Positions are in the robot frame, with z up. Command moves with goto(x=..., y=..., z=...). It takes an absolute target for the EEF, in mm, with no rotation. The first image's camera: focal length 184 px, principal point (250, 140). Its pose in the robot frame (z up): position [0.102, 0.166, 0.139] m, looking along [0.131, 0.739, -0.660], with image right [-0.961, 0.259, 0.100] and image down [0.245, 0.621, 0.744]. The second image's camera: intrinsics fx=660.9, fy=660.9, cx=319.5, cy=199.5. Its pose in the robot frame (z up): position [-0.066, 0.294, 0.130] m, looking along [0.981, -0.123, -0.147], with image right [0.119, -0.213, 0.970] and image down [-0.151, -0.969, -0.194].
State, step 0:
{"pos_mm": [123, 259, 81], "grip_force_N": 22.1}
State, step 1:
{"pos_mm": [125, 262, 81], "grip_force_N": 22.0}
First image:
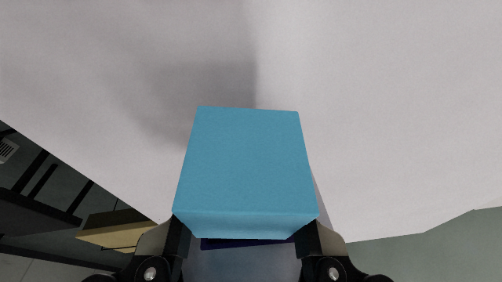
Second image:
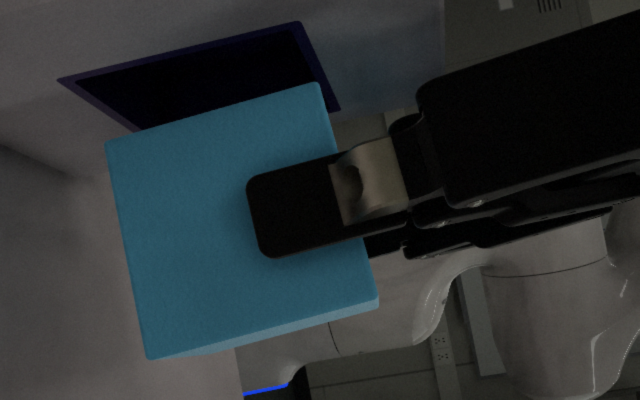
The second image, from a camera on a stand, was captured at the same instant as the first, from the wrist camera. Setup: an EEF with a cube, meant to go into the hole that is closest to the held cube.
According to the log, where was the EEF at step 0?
[123, 259, 81]
